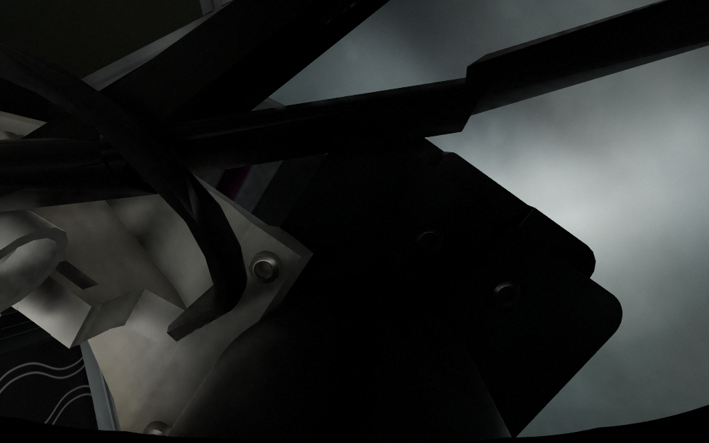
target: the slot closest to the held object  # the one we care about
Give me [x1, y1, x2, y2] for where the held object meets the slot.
[80, 0, 400, 320]
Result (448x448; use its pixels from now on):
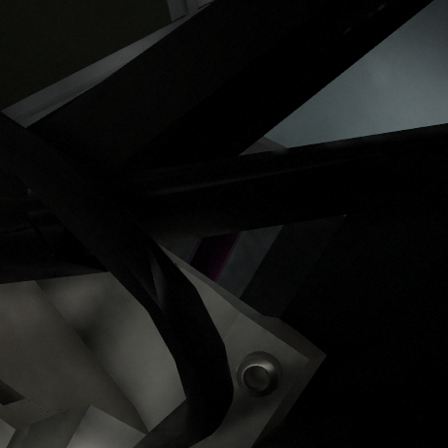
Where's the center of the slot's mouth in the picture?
(200, 277)
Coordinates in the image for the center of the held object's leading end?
(262, 273)
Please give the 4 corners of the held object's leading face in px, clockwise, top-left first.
(300, 190), (320, 197), (230, 344), (203, 351)
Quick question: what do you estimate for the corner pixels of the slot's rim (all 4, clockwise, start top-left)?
(222, 198), (253, 205), (181, 343), (146, 350)
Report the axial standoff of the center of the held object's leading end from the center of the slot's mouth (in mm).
31.1
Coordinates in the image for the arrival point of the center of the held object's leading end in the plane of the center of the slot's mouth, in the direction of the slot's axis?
(199, 228)
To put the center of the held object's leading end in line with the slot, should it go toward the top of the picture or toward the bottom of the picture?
down
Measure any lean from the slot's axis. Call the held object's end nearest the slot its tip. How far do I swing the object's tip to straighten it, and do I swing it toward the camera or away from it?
4.1°, away from the camera
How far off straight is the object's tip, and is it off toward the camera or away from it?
4.1°, toward the camera
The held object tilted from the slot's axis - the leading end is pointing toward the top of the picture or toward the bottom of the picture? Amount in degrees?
0.7 degrees up
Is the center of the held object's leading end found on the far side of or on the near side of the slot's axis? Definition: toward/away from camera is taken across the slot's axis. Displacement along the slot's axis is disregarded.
near side
